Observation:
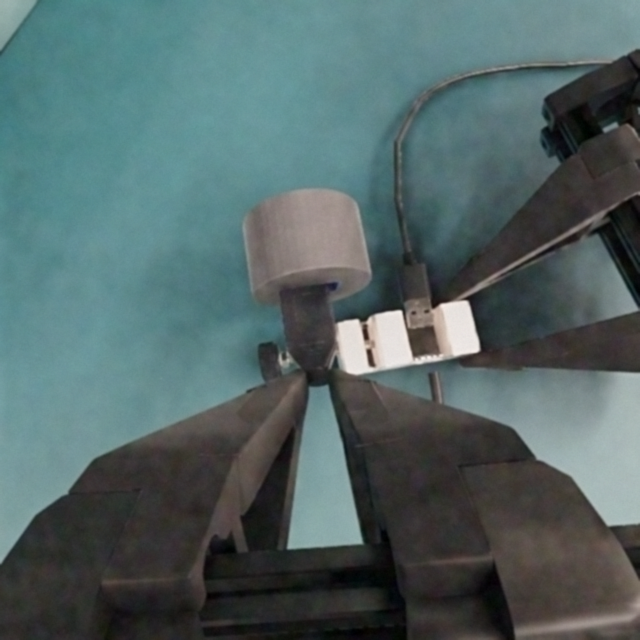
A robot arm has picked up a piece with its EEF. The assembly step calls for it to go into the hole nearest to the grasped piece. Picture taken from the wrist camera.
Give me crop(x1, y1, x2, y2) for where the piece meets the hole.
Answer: crop(230, 250, 400, 420)
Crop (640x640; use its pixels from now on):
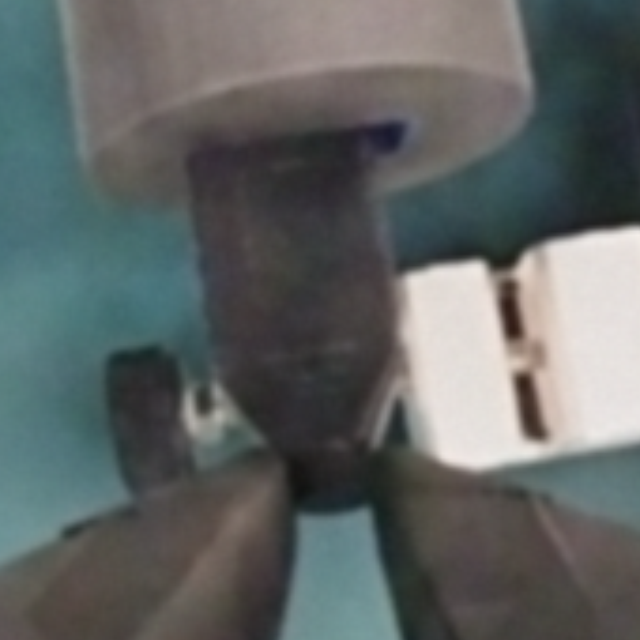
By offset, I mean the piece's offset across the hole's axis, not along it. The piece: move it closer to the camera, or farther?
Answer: Farther
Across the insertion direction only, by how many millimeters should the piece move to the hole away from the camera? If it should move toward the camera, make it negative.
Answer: +3.9 mm
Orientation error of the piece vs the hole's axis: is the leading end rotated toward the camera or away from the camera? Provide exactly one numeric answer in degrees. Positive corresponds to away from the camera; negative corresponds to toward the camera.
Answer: 11
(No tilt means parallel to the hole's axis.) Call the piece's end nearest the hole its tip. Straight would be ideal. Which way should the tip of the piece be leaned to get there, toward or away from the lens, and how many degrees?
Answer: Toward the lens, 11°
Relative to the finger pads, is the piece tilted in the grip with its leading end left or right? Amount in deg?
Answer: left, 5°
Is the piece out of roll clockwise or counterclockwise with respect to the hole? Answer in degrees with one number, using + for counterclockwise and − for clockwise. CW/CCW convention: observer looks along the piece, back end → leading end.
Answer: 2
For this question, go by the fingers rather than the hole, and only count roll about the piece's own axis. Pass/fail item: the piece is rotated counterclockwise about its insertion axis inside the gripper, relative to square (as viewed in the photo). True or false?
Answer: False
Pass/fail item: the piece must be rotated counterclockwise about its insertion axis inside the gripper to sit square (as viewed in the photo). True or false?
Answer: True
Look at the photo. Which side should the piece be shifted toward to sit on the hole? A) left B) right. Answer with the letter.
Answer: B
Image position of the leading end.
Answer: (275, 157)
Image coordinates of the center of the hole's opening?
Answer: (311, 149)
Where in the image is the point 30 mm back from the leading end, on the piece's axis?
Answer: (324, 454)
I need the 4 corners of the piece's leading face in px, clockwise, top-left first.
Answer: (180, 146), (365, 120), (364, 167), (189, 192)
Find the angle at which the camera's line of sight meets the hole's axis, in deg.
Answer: 73°
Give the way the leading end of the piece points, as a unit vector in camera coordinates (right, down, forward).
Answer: [-0.16, -0.90, 0.41]
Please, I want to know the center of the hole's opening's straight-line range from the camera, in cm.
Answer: 15.5 cm
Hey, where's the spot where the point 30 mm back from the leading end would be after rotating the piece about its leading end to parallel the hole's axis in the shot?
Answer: (325, 467)
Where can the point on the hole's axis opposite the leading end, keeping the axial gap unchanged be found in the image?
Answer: (313, 163)
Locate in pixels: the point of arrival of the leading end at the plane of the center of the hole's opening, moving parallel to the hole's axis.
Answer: (273, 143)
